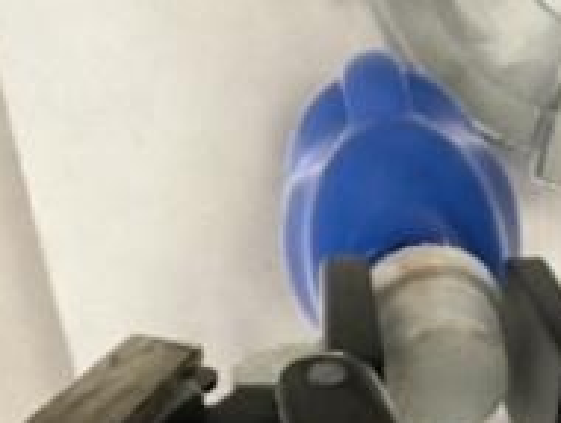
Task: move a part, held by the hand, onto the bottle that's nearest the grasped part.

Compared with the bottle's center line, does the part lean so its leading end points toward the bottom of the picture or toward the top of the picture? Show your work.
Leading end at (426, 312)
20 mm back along its center line: (442, 372)
If it were straight, that would be at (436, 343)
The difference has a component of 29.2 px toward the bottom of the picture
At about 6.55 px/mm, that's 29.2 / 6.55 = 4.5 mm
Its tail end leans asin(4.5 / 20) = 13° that way, so its leading end points toward the top of the picture
So: up
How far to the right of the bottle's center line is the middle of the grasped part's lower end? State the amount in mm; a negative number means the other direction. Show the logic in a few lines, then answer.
Leading end at (426, 312), bottle at (415, 285)
Gap along the axis ≈ 19.5 mm
Pushed straight on, it lands at (418, 287)
Its miss has a component of 3.0 px to the right
Scale that way ≈ 5.46 px/mm
Offset = 3.0 / 5.46 = 0.5 mm
So: 0.5
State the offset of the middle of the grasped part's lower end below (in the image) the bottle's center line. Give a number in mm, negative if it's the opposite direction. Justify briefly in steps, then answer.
Leading end at (426, 312), bottle at (415, 285)
Gap along the axis ≈ 19.5 mm
Pushed straight on, it lands at (418, 287)
Its miss has a component of 1.3 px toward the bottom of the picture
Scale that way ≈ 5.39 px/mm
Offset = 1.3 / 5.39 = 0.2 mm
So: 0.2
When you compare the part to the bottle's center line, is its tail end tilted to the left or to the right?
right
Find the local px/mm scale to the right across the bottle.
5.5
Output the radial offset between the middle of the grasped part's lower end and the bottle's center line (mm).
0.6 mm
